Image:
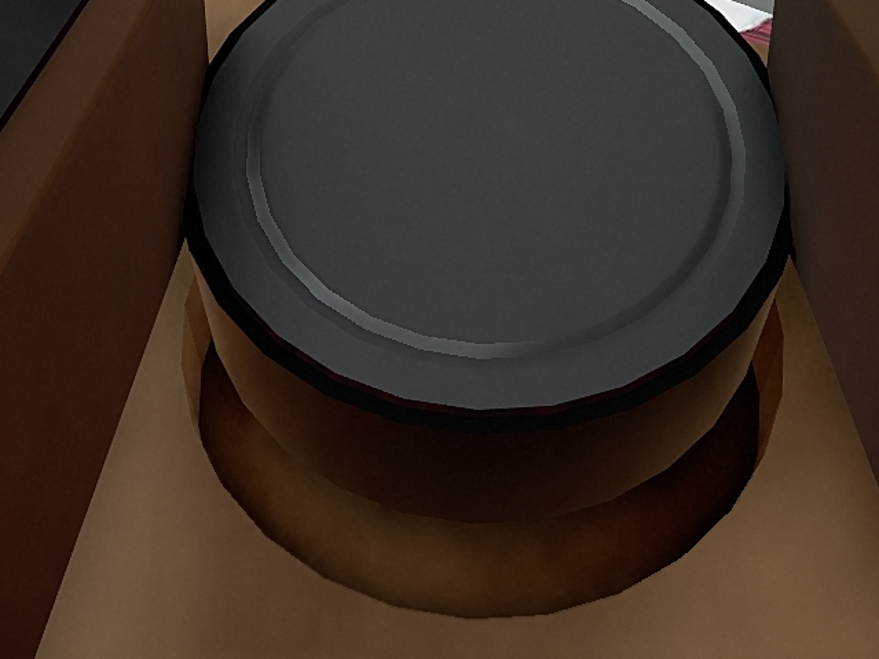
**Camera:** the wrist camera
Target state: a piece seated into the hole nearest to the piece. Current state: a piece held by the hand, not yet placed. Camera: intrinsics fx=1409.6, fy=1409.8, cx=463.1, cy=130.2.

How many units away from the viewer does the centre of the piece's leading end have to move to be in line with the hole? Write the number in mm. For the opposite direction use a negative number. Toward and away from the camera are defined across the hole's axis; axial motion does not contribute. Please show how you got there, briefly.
Leading end at (484, 272), hole at (483, 320)
Gap along the axis ≈ 3.1 mm
Pushed straight in, it lands at (482, 298)
Its miss has a component of 21.8 px away from the viewer
Scale that way ≈ 13.3 px/mm
Offset = 21.8 / 13.3 = 1.6 mm
Answer: -1.6
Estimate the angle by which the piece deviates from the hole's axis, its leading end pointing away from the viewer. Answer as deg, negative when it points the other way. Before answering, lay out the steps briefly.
If it were straight, the piece would be seen about 33° from end-on
It's seen about 32° from end-on
Its back end leans 33 - 32 = 1° toward the viewer, so its leading end points away from the viewer
Answer: 1
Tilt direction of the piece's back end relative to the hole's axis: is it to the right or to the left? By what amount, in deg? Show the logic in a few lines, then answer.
Leading end at (484, 272)
10 mm back along its center line: (487, 181)
If it were straight, that would be at (488, 179)
The difference has a component of 1.0 px to the left
At about 17.27 px/mm, that's 1.0 / 17.27 = 0.1 mm
Its back end leans asin(0.1 / 10) = 1° that way, so its leading end points to the right
Answer: Left, 1°
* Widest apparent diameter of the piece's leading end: 541 px
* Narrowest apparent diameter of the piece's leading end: 463 px
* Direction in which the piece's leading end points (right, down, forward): [-0.01, 0.60, 0.80]
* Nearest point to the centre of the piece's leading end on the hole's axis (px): (484, 294)
